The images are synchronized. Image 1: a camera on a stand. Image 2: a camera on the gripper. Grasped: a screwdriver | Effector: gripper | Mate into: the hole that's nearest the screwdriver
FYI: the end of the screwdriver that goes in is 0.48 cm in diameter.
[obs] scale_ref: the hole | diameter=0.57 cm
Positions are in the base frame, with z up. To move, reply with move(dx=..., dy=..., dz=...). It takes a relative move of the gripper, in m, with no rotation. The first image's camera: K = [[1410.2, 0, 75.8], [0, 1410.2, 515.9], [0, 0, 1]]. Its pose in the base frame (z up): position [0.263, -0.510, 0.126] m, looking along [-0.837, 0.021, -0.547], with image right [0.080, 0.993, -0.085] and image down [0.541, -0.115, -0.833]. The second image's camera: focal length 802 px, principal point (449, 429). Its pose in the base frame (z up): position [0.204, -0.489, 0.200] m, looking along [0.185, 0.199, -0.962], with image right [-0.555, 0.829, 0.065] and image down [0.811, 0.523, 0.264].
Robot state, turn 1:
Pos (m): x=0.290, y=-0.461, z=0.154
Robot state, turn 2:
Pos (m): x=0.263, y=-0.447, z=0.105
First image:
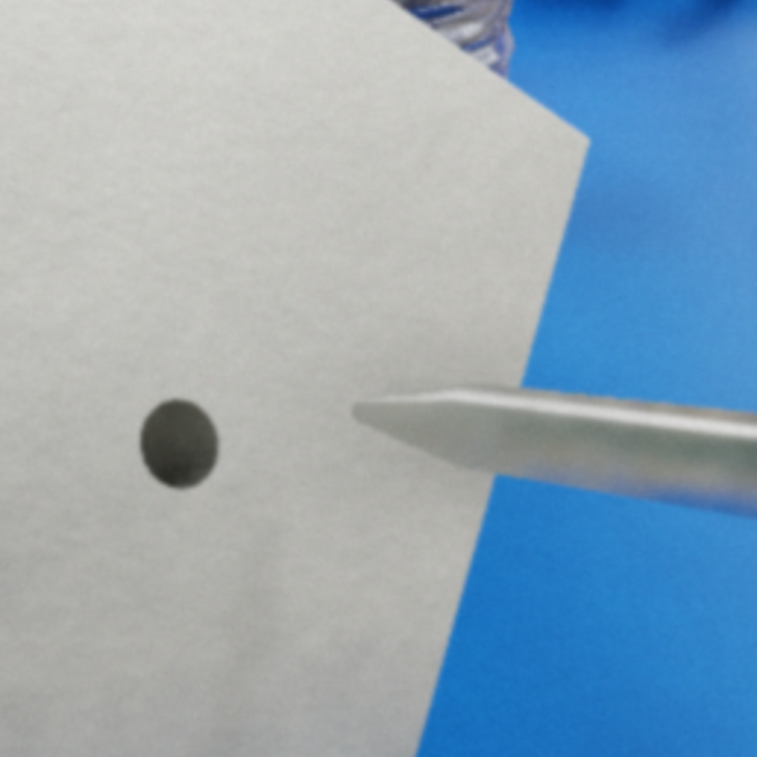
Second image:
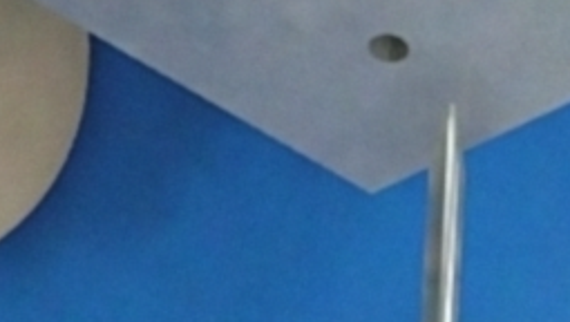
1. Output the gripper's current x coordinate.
0.263 m

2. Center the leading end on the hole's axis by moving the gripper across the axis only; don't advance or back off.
move(dx=0.004, dy=-0.008, dz=0.001)
